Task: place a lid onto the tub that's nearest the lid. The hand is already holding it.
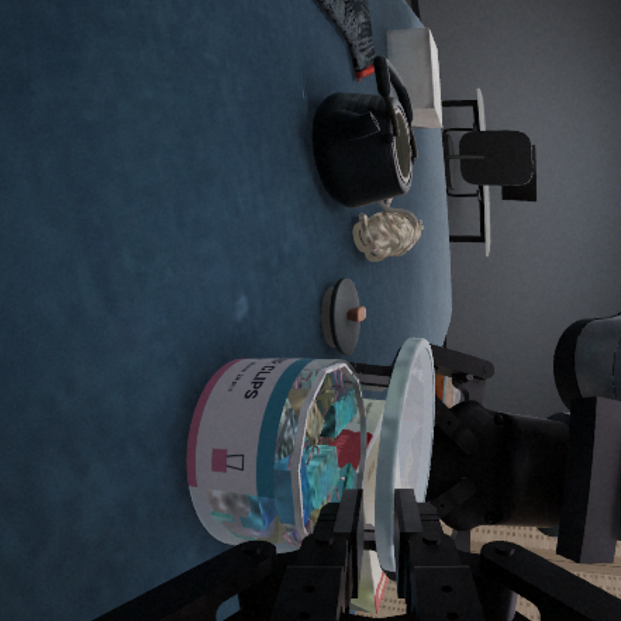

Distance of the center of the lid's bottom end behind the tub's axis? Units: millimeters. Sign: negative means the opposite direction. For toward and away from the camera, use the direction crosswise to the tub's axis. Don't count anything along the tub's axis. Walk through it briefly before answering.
Leading end at (404, 454), tub at (339, 461)
Gap along the axis ≈ 33.5 mm
Pushed straight on, it lands at (333, 448)
Its miss has a component of 7.7 px toward the viewer
Scale that way ≈ 0.72 px/mm
Offset = 7.7 / 0.72 = 10.7 mm
So: -10.7

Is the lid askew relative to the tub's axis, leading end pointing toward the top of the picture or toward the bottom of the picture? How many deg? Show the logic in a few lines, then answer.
Leading end at (404, 454)
10 mm back along its center line: (427, 457)
If it were straight, that would be at (426, 456)
The difference has a component of 0.6 px toward the bottom of the picture
At about 2.29 px/mm, that's 0.6 / 2.29 = 0.3 mm
Its back end leans asin(0.3 / 10) = 2° that way, so its leading end points toward the top of the picture
So: 2° up

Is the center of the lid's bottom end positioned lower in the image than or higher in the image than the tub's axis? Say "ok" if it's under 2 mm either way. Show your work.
Leading end at (404, 454), tub at (339, 461)
Gap along the axis ≈ 33.5 mm
Pushed straight on, it lands at (333, 448)
Its miss has a component of 12.5 px toward the top of the picture
Scale that way ≈ 2.12 px/mm
Offset = 12.5 / 2.12 = 5.9 mm
So: Higher

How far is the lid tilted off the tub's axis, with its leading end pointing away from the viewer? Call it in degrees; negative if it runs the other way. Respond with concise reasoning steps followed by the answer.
If it were straight, the lid would be seen about 79° from end-on
It's seen about 80° from end-on
Its back end leans 80 - 79 = 1° away from the viewer, so its leading end points toward the viewer
So: -1
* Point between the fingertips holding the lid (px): (378, 522)
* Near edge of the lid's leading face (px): (378, 450)
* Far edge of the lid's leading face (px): (420, 457)
